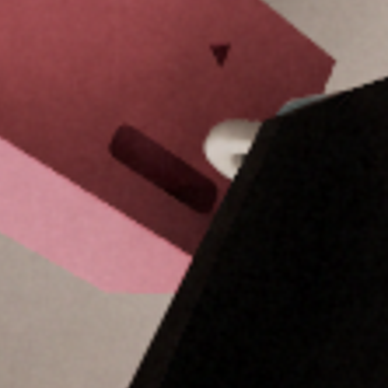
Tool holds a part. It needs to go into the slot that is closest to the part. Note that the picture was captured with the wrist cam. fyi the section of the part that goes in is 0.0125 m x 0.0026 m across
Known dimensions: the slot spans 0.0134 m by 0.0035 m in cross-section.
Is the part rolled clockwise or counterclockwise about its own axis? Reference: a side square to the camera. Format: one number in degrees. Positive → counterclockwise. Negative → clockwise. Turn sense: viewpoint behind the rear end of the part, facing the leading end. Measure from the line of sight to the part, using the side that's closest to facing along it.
-31

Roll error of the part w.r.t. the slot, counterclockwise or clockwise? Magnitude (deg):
Counterclockwise, 1 deg

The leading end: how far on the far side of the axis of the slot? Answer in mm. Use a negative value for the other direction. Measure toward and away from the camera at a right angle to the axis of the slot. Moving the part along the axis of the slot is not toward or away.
4

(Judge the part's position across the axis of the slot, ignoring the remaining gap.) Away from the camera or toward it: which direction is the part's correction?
Toward the camera.

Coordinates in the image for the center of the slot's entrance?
(165, 170)

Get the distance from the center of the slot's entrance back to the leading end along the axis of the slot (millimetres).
4 mm

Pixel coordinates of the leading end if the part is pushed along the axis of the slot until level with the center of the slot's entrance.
(199, 167)
